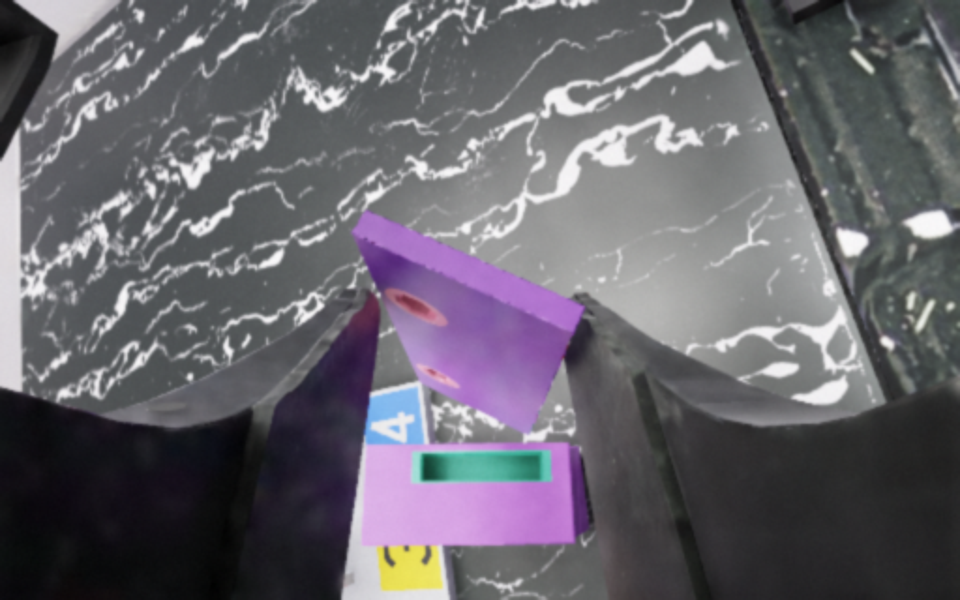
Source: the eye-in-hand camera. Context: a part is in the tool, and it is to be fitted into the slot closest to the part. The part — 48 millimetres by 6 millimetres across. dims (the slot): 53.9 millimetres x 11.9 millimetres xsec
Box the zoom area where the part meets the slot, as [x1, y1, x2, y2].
[380, 290, 690, 600]
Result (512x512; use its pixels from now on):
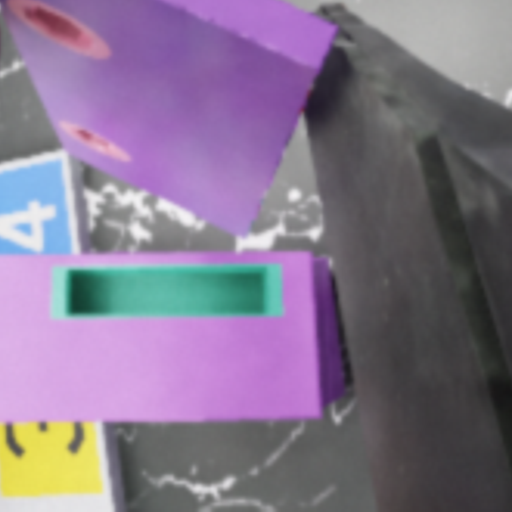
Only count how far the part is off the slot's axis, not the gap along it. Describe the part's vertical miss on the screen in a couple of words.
Too far up
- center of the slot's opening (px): [166, 290]
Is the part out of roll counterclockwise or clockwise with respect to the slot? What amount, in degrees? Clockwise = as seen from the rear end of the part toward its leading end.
clockwise, 27°
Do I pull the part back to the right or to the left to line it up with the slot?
right
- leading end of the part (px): [159, 184]
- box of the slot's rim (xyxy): [65, 266, 269, 315]
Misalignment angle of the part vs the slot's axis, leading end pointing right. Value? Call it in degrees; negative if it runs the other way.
0
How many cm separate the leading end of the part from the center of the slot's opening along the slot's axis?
Hard to tell when looking along the axis: roughly 1.70 to 4.50 cm. A look from the side would help.
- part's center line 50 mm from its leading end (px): [154, 132]
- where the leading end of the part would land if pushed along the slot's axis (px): [160, 211]
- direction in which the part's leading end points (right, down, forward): [0.01, 0.36, 0.93]
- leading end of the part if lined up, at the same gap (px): [165, 275]
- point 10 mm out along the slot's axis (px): [166, 287]
